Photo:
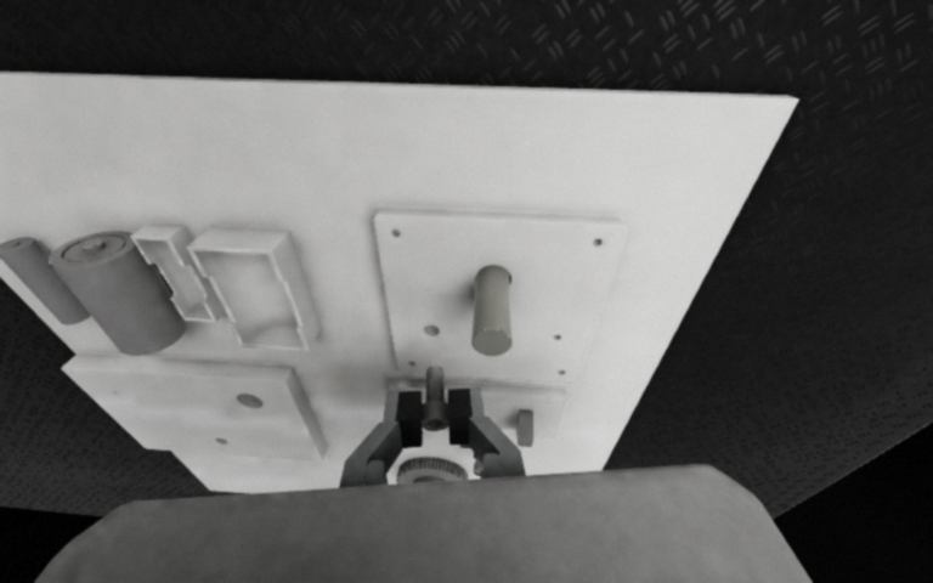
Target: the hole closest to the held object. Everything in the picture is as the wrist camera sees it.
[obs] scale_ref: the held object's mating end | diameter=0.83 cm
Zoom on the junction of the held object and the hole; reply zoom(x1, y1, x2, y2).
zoom(360, 290, 500, 430)
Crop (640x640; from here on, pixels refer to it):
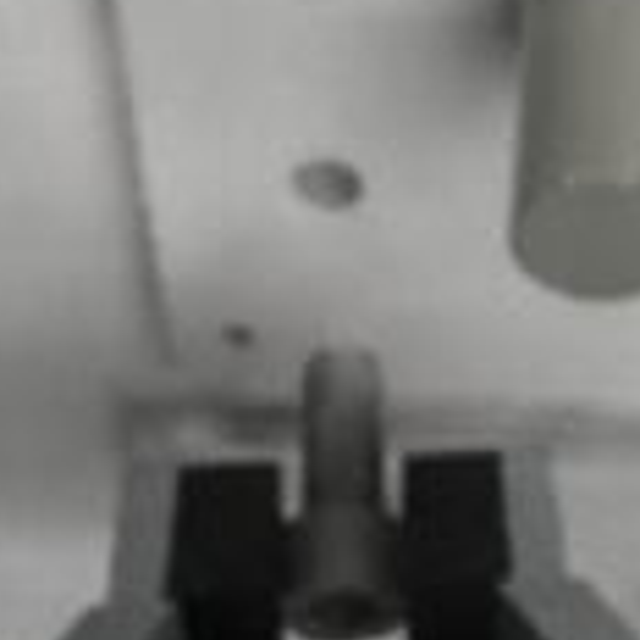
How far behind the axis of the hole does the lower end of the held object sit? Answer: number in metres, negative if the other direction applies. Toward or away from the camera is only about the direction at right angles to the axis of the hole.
-0.0027
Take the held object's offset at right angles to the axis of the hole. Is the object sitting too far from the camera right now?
No
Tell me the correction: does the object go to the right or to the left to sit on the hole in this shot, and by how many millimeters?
To the left, 5.4 millimeters
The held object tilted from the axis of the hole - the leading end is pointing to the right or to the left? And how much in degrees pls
Left, 8°
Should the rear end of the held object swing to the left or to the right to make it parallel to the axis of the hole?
Left
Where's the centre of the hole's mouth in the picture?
[327, 186]
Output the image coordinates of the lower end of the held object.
[343, 368]
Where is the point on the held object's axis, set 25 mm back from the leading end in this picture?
[344, 582]
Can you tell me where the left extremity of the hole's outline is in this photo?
[293, 180]
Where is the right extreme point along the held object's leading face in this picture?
[381, 370]
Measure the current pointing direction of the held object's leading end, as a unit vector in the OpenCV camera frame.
[-0.07, -0.66, 0.75]
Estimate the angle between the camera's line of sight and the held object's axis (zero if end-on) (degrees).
53°
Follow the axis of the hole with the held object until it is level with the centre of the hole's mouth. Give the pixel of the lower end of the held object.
[373, 178]
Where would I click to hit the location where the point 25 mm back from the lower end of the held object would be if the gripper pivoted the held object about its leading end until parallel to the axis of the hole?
[309, 576]
